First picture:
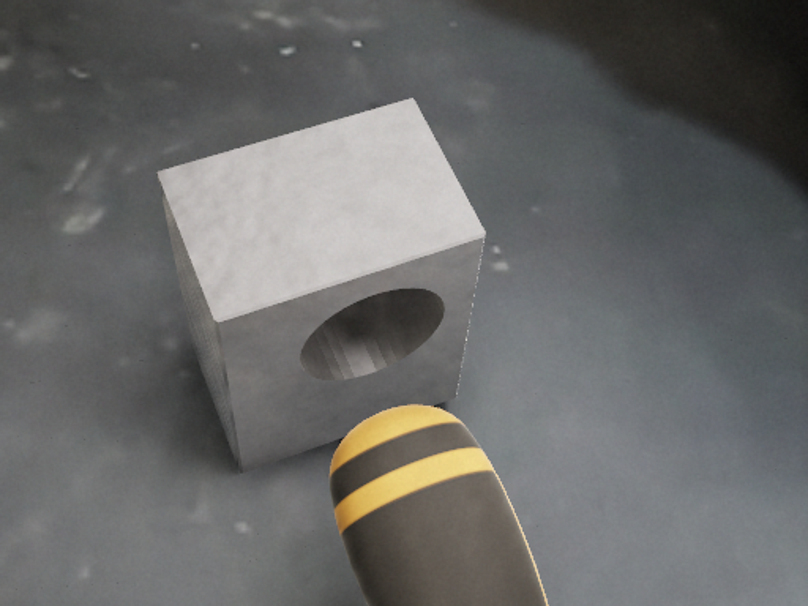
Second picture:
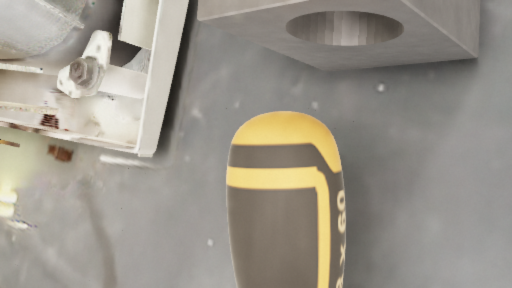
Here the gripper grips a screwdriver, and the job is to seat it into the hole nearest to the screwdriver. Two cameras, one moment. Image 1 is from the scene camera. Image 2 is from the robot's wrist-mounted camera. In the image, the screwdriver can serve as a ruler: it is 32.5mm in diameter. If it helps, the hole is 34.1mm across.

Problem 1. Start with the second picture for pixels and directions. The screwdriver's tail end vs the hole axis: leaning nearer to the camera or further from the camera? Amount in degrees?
Further, 8 degrees
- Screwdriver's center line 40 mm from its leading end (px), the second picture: (286, 256)
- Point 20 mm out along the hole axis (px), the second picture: (340, 98)
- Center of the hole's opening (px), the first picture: (373, 336)
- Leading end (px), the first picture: (382, 415)
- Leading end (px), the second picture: (281, 111)
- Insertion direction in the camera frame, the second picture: [0.06, -1.00, 0.08]
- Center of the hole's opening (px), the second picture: (343, 29)
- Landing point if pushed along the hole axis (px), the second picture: (286, 18)
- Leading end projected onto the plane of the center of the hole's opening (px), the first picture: (334, 310)
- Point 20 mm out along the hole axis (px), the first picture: (408, 412)
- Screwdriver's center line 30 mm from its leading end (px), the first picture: (439, 560)
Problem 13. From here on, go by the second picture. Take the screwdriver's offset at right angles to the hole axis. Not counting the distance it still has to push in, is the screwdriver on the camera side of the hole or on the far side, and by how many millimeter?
On the camera side, 8.8 mm.
